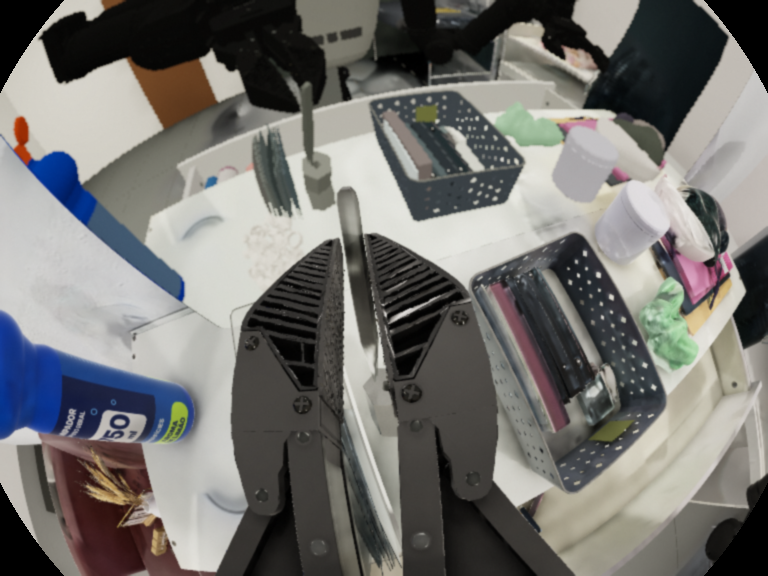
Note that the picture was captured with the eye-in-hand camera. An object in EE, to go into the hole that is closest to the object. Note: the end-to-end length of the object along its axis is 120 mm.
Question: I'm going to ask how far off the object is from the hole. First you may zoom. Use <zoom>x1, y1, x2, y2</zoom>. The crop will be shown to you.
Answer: <zoom>340, 300, 440, 400</zoom>
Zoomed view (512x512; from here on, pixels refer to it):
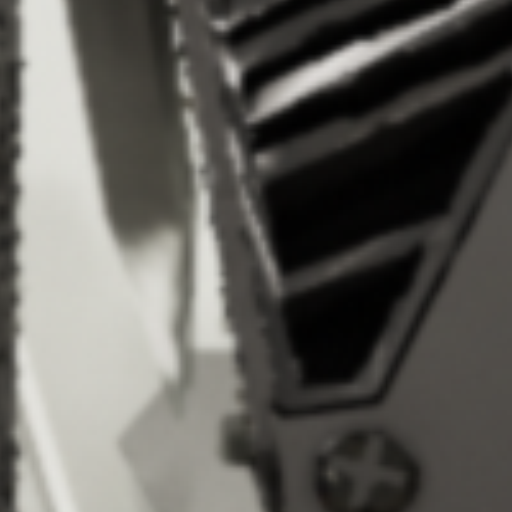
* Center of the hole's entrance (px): [249, 438]
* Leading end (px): [184, 400]
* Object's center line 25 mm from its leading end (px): [162, 272]
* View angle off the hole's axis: 35 degrees
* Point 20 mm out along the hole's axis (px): [233, 342]
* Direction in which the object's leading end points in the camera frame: [0.08, 0.79, 0.61]
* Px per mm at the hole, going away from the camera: 6.3
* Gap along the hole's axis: 9.3 mm
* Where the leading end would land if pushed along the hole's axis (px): [193, 442]
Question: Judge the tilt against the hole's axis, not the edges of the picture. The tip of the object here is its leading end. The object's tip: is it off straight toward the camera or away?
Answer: Away, by 2°.
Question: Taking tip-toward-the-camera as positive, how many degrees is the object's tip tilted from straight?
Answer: -2 degrees
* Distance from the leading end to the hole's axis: 7.1 mm
